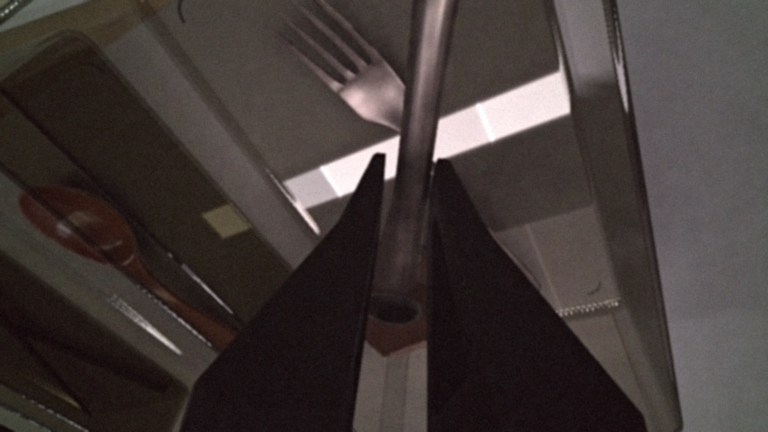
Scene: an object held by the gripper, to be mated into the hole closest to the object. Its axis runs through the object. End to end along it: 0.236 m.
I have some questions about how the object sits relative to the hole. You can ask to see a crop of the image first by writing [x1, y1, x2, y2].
[290, 160, 470, 340]
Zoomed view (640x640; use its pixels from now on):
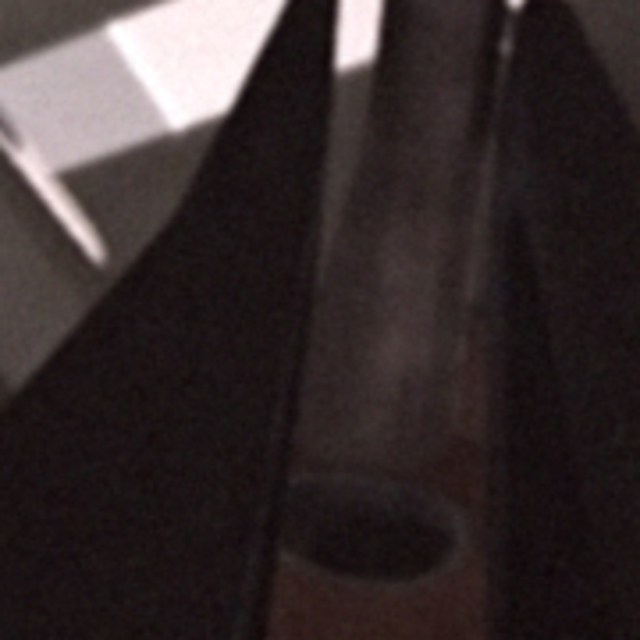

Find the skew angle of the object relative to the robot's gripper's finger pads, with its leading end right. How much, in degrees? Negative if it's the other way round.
1

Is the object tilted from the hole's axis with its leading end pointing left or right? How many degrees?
10° left

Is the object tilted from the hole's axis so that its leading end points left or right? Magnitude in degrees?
10° left

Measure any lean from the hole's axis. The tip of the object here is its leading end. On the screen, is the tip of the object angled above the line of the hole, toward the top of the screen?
No

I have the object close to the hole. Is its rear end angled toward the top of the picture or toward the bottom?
Top

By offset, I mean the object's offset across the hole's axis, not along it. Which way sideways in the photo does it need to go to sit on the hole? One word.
left

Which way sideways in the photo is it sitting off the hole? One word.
right

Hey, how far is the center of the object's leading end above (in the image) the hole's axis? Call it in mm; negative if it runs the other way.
6.4

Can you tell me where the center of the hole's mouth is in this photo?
(358, 529)

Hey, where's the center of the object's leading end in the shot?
(361, 464)

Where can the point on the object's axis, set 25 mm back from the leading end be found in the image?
(378, 329)

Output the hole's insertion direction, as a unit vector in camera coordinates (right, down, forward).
[0.14, 0.31, 0.94]

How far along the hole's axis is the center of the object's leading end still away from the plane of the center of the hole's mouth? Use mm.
Hard to tell when looking along the axis: probably 0 to 11 mm. A look from the side would help.

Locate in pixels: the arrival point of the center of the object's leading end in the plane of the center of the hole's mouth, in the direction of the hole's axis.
(367, 471)
